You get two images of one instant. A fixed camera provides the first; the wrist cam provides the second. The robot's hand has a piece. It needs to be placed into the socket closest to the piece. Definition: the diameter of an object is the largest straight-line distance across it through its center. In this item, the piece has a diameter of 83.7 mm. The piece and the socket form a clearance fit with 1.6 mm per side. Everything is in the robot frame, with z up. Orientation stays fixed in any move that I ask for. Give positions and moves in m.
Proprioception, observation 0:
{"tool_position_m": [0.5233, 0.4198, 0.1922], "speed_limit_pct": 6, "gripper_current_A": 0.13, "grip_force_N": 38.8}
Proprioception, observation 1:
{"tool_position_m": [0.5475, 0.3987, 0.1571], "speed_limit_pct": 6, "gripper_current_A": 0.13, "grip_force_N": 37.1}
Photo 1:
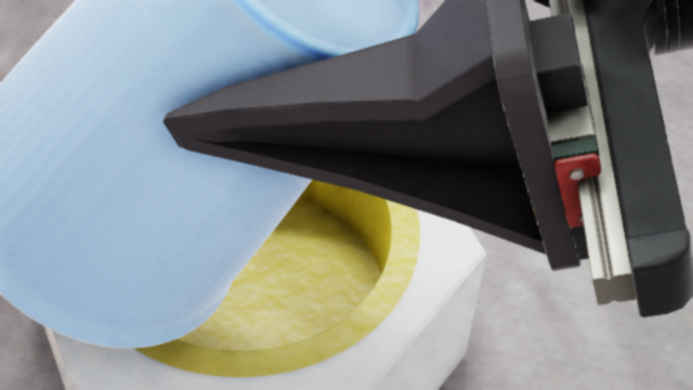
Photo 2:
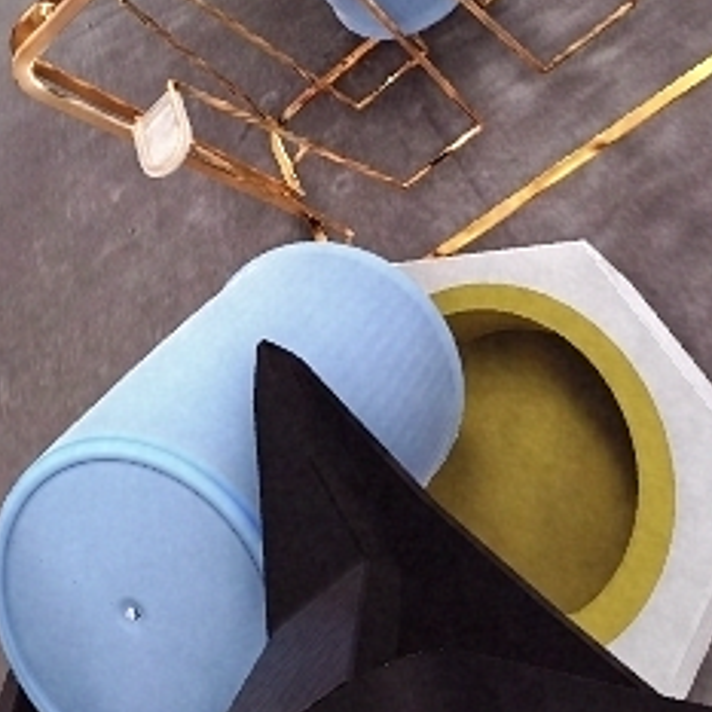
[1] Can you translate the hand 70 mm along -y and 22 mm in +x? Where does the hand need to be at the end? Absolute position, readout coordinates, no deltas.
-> [0.5695, 0.3287, 0.1571]

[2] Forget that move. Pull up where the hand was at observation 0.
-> [0.5233, 0.4198, 0.1922]

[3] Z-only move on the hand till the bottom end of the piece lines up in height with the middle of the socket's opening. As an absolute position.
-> [0.5475, 0.3987, 0.1277]
